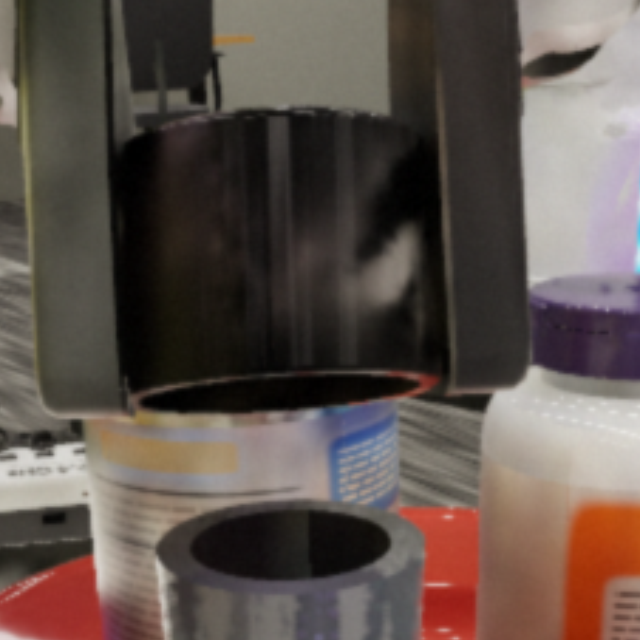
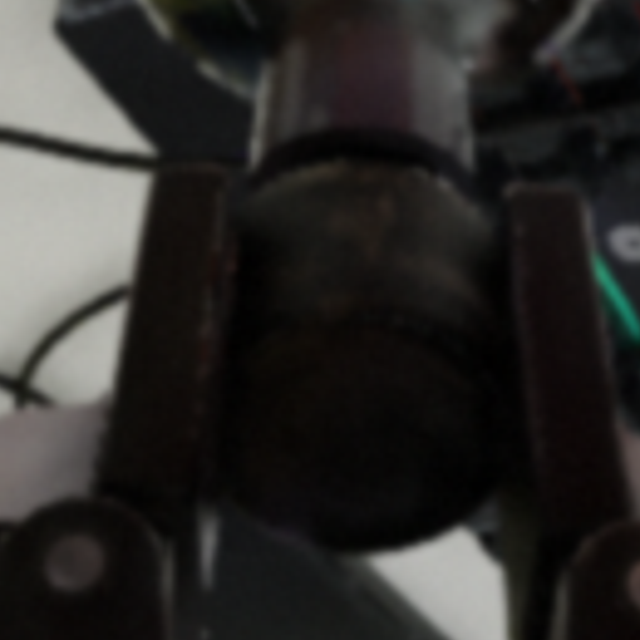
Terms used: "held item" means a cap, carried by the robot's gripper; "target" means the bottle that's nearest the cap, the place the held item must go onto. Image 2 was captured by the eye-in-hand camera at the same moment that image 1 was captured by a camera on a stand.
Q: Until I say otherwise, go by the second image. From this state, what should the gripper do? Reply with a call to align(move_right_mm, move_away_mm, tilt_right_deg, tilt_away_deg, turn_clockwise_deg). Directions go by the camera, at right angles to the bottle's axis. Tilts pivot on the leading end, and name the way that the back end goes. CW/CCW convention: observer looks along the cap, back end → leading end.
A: align(0.1, 3.5, -1, 21, 0)
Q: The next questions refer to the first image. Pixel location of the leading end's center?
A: (279, 396)
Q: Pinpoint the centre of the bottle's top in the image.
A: (289, 542)
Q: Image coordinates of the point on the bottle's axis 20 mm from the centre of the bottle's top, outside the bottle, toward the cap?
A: (281, 302)
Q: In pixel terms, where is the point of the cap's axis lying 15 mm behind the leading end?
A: (267, 215)
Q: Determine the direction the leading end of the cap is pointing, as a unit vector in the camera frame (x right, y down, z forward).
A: [0.06, 1.00, -0.03]
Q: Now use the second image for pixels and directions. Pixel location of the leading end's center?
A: (358, 280)
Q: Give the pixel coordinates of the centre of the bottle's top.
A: (361, 192)
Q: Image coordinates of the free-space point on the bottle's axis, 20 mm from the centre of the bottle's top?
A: (356, 385)
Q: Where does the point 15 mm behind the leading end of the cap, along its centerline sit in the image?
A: (357, 395)
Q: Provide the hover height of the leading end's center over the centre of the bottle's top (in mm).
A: 11.6 mm
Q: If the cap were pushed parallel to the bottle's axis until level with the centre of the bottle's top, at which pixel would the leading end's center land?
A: (361, 172)
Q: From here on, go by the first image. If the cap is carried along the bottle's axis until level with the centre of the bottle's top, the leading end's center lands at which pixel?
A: (284, 528)
